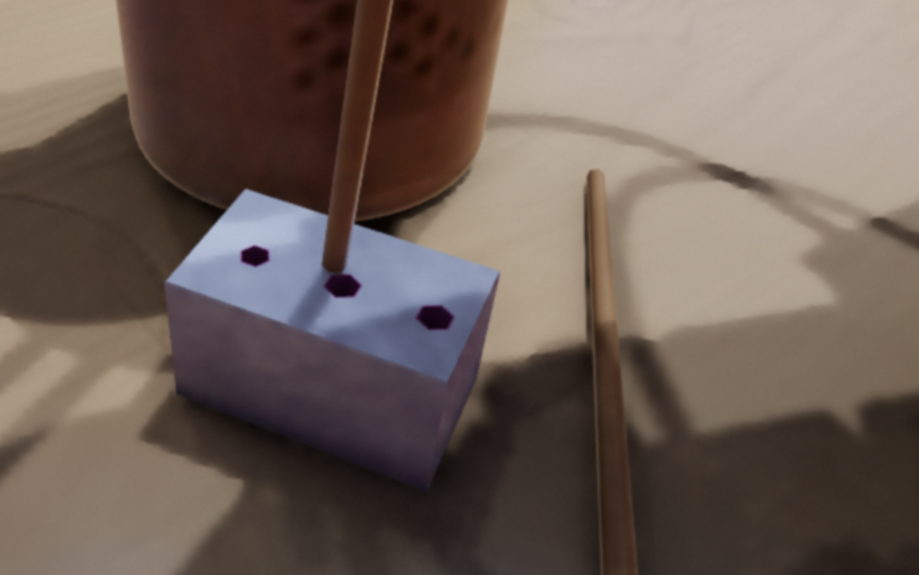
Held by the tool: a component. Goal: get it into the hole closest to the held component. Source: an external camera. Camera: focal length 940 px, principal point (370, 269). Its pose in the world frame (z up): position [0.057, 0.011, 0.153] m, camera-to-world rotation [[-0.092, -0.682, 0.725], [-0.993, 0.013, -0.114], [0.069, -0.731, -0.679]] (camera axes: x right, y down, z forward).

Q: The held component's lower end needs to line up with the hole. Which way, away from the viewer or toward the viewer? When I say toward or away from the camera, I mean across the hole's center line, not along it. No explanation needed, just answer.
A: toward

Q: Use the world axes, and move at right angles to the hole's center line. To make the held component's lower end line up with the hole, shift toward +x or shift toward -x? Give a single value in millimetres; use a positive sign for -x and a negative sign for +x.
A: 4.7

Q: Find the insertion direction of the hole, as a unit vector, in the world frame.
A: [0.00, 0.00, -1.00]

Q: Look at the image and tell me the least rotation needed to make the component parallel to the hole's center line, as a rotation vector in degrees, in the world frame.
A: [-4, -2, 0]

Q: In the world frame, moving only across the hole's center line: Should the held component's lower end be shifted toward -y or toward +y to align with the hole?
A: -y

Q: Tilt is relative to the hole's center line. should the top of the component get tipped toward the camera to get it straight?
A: yes

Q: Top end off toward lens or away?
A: away

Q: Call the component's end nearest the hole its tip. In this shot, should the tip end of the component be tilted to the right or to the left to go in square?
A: It should be tilted to the right.

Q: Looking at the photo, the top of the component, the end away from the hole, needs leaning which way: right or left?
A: left
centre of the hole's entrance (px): (342, 285)
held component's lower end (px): (334, 265)
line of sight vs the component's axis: 50°
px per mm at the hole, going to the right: 5.4
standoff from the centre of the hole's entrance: 0.8 mm
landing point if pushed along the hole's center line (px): (333, 268)
